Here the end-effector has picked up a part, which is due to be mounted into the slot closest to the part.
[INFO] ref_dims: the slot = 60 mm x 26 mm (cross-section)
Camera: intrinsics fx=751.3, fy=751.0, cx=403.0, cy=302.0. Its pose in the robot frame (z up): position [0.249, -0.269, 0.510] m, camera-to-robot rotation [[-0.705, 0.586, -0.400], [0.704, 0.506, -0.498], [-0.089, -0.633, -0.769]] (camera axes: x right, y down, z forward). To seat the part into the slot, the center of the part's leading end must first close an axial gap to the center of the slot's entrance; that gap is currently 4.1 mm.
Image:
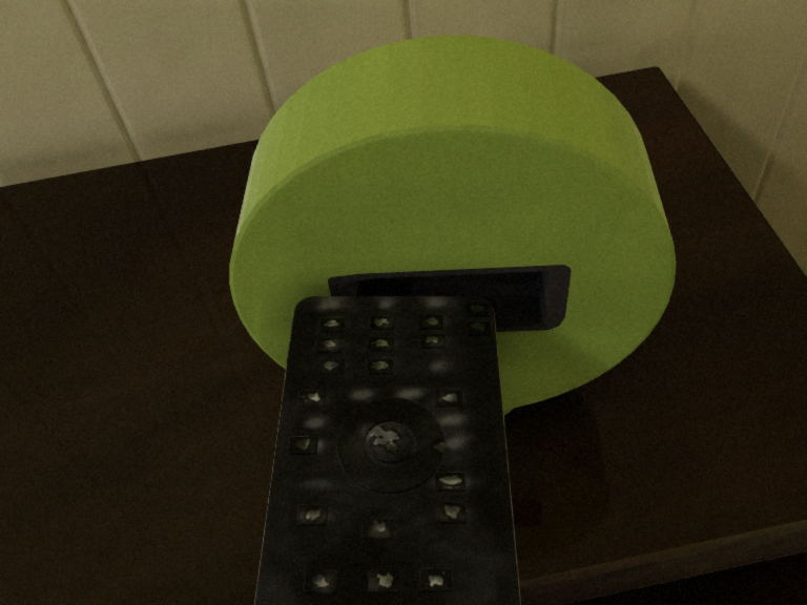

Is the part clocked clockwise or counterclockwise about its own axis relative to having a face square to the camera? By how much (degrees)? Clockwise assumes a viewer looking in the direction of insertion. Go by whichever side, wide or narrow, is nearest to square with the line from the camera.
counterclockwise, 1.7°

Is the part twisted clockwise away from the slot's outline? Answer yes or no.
Yes

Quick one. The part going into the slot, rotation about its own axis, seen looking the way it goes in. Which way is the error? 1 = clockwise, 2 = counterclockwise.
1

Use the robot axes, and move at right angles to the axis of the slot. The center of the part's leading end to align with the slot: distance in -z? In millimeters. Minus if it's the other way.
-0.8

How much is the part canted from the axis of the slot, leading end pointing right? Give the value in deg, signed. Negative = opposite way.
-0.4

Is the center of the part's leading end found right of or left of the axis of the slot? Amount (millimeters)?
left, 16.7 mm

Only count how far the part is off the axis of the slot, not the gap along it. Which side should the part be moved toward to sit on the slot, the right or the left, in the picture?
right

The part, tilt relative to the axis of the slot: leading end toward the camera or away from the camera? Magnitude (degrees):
away, 1.1°

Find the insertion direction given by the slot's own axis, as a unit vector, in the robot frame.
[-0.72, -0.70, 0.00]

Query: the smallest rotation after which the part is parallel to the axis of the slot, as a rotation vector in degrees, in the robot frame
[-1, 1, 0]

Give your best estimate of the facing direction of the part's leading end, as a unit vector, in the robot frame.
[-0.71, -0.70, -0.02]

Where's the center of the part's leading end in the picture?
(394, 318)

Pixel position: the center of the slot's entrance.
(449, 303)

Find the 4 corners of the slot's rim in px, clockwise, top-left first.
(346, 279), (551, 270), (546, 325), (357, 332)

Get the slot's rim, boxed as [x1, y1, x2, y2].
[346, 270, 551, 332]

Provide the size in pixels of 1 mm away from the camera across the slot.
2.1

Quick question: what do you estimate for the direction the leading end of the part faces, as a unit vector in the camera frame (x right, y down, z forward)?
[0.01, -0.76, 0.65]

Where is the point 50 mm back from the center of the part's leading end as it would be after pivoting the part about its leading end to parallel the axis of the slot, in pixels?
(390, 468)
